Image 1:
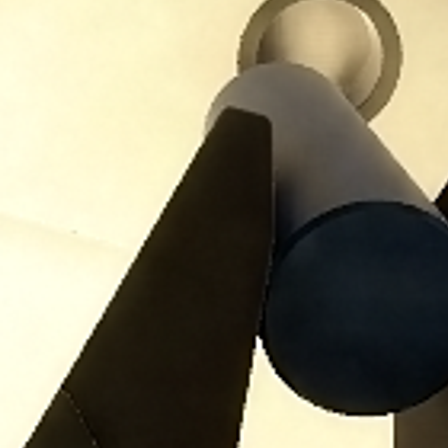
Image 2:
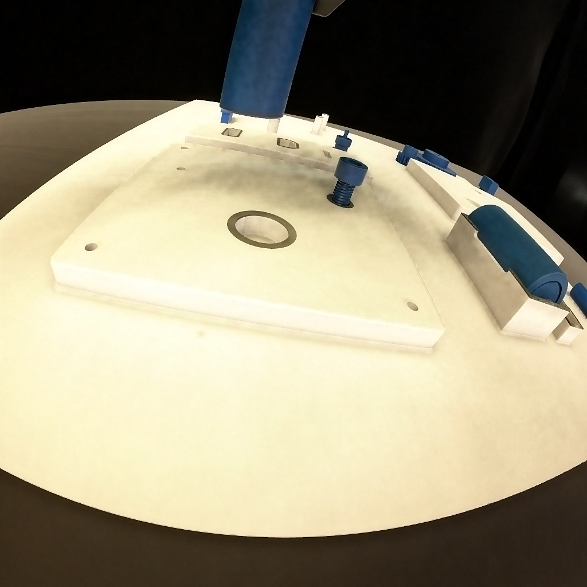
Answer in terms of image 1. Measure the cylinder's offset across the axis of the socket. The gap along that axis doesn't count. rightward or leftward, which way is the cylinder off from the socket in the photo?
leftward

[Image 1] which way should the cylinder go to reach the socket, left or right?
right
